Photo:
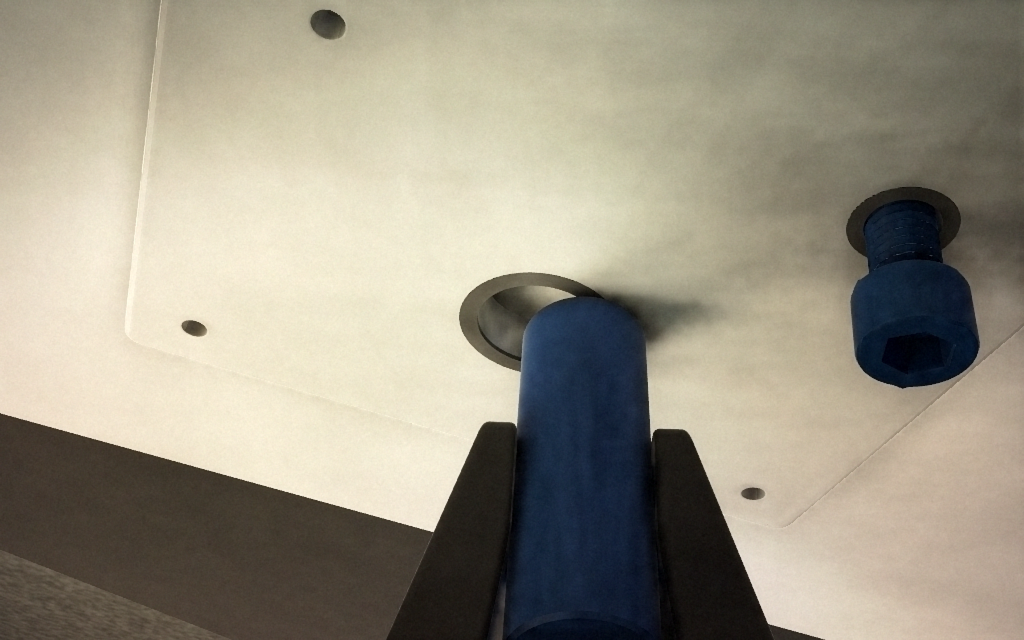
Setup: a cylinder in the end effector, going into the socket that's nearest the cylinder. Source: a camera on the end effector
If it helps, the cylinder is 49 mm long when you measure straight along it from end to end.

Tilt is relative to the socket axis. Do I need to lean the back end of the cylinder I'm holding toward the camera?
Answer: No.

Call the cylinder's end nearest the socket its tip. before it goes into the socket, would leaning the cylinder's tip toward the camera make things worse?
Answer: no

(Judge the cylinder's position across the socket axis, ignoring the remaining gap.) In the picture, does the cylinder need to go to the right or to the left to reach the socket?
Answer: It needs to go to the left.

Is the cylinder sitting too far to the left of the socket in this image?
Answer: No

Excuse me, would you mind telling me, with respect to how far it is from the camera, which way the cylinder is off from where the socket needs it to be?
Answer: Too near the camera

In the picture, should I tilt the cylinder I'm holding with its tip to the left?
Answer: No

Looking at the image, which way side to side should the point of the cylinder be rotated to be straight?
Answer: Right

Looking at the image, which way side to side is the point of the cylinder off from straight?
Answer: Left
